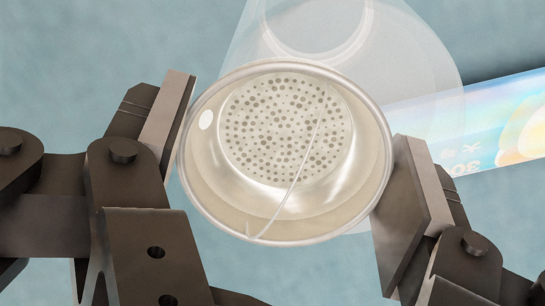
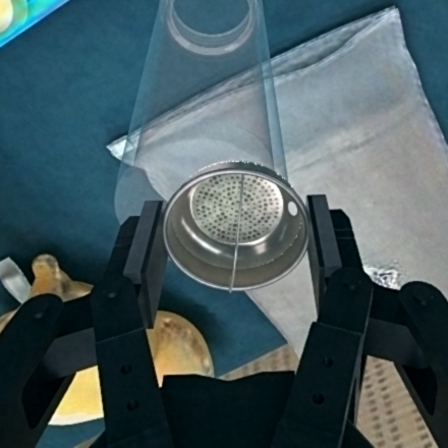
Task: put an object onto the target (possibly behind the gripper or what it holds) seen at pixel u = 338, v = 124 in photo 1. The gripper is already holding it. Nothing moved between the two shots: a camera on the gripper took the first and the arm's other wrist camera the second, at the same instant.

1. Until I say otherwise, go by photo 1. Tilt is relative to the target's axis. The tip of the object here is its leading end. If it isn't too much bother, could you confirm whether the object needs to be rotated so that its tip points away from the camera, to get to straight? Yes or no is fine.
Yes

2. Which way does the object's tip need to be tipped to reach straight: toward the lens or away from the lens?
Away from the lens, by 9°.

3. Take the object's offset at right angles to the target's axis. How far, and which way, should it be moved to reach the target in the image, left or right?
13.8 mm right
